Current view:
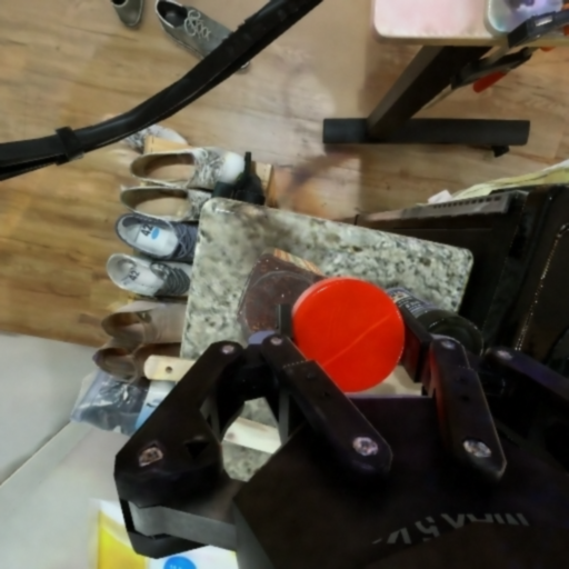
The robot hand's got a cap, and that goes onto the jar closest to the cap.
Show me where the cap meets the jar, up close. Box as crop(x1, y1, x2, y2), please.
crop(170, 130, 510, 470)
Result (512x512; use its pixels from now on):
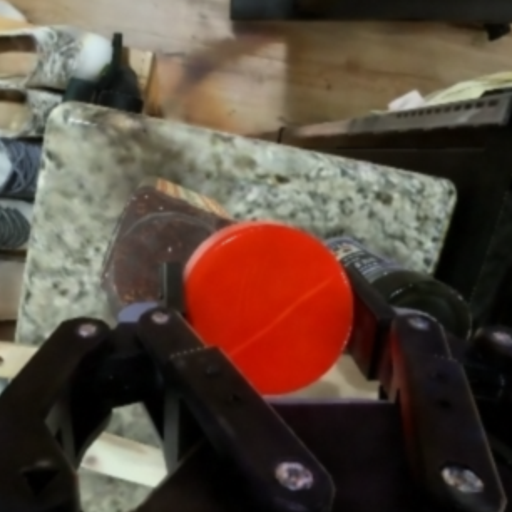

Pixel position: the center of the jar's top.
(172, 289)

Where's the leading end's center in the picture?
(255, 298)

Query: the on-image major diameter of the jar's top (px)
135 px

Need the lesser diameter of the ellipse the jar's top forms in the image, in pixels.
129 px

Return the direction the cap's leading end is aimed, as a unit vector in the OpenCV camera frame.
[0.00, -0.07, 1.00]

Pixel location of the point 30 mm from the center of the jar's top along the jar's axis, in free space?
(172, 318)

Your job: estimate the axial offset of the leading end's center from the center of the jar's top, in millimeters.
5.9 mm

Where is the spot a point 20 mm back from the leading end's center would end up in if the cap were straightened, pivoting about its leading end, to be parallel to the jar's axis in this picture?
(266, 318)

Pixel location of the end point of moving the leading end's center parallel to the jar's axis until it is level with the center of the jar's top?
(252, 293)

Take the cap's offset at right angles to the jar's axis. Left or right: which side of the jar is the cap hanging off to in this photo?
right

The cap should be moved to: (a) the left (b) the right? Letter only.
a

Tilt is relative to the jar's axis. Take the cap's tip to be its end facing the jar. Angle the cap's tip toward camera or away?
toward

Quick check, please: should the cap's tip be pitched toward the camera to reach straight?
Yes

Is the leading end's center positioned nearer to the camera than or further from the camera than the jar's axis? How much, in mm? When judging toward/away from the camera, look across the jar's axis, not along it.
further, 9.9 mm
